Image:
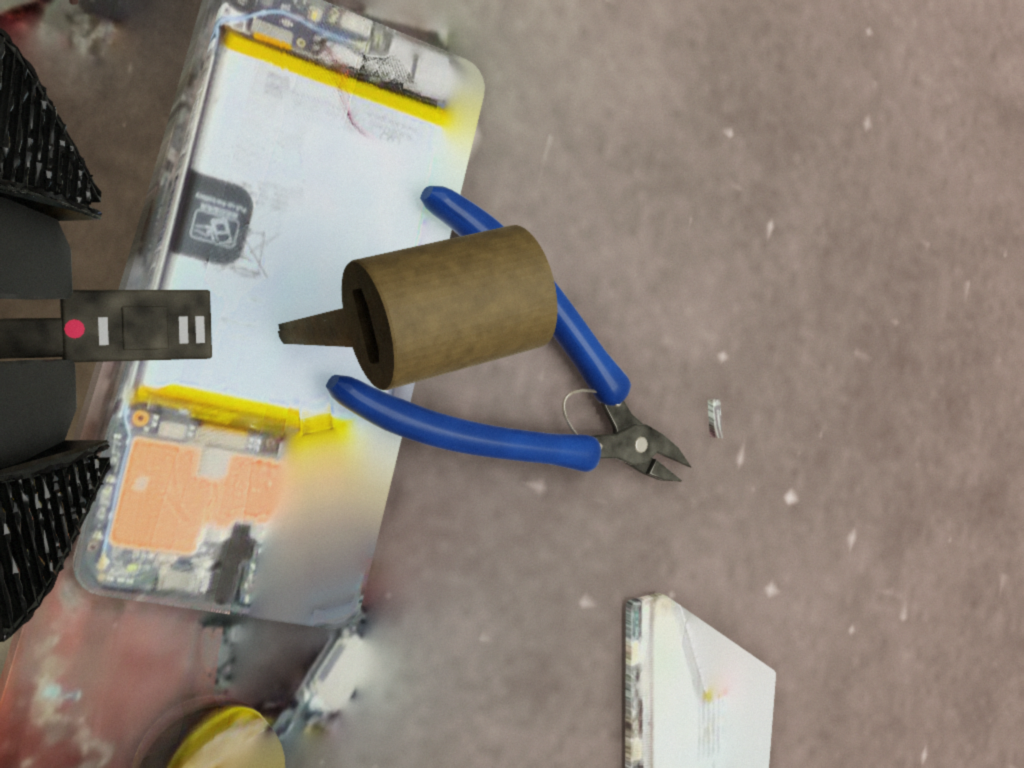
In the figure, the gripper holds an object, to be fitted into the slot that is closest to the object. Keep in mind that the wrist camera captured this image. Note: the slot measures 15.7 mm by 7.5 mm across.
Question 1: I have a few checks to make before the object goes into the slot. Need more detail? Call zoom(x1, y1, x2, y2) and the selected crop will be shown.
zoom(0, 0, 580, 580)
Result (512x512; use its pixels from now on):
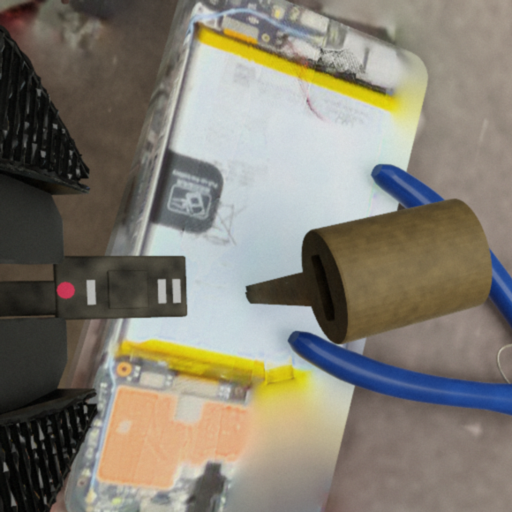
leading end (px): (185, 286)
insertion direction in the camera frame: [0.87, -0.25, 0.42]
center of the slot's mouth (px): (323, 288)
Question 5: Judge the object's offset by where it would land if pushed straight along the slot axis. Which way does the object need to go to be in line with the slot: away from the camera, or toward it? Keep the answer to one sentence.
It needs to go away from the camera.
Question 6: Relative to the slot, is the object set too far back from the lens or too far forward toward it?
Too far forward toward the lens, 3 mm.
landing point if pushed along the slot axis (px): (319, 255)
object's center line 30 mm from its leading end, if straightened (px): (38, 320)
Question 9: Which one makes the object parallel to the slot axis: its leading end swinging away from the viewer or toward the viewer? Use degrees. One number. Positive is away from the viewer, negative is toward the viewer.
0
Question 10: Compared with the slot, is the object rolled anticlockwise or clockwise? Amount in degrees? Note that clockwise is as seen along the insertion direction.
clockwise, 1°
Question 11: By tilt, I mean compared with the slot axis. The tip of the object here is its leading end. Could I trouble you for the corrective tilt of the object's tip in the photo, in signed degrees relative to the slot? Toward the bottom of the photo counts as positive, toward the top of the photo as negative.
-12°
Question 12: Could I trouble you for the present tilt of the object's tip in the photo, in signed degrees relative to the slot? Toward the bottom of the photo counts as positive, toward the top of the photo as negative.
+12°
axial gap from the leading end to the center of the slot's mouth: 31 mm
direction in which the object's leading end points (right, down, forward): [0.90, -0.04, 0.44]
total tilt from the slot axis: 12°
